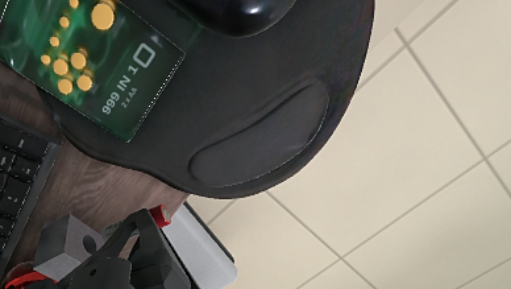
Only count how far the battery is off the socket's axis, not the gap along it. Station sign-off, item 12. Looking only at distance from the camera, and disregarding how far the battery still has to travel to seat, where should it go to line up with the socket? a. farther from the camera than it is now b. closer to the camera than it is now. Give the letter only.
a

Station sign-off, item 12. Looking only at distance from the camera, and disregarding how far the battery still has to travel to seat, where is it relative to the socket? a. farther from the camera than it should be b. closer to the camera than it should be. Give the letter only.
b

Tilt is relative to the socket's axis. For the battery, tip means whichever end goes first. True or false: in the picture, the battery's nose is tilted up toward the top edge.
True

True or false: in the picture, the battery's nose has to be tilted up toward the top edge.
False

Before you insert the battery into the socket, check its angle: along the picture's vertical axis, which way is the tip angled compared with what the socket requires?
Up
